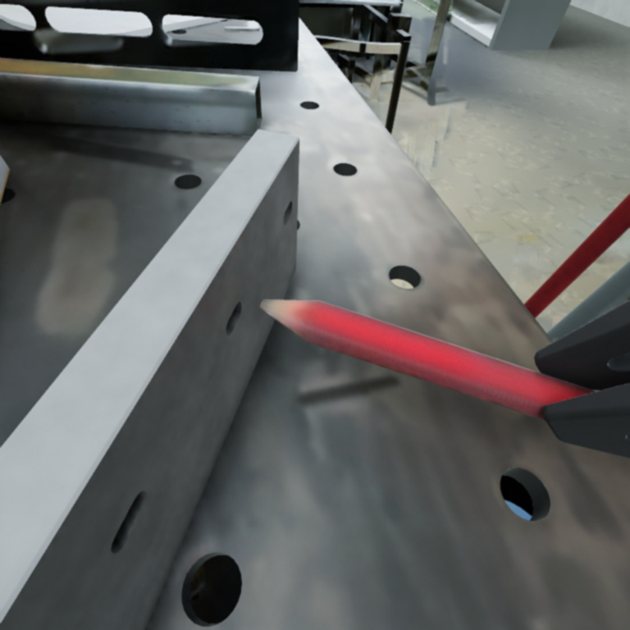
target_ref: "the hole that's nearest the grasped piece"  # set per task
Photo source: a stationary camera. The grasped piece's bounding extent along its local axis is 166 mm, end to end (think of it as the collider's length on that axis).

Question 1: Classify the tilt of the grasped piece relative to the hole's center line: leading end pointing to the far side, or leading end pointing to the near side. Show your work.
If it were straight, the grasped piece would be seen about 75° from end-on
It's seen about 80° from end-on
Its rear end leans 80 - 75 = 5° to the far side, so its leading end points to the near side
So: near side
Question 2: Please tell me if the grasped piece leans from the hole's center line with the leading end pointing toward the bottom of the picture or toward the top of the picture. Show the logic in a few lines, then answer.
Leading end at (261, 303)
50 mm back along its center line: (434, 360)
If it were straight, that would be at (443, 347)
The difference has a component of 14.4 px toward the bottom of the picture
At about 3.74 px/mm, that's 14.4 / 3.74 = 3.9 mm
Its rear end leans asin(3.9 / 50) = 4° that way, so its leading end points toward the top of the picture
So: up
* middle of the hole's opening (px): (234, 318)
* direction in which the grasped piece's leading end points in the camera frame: [-0.95, -0.31, 0.02]
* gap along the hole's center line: 7.0 mm
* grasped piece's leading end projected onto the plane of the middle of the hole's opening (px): (237, 297)
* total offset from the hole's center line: 6.1 mm
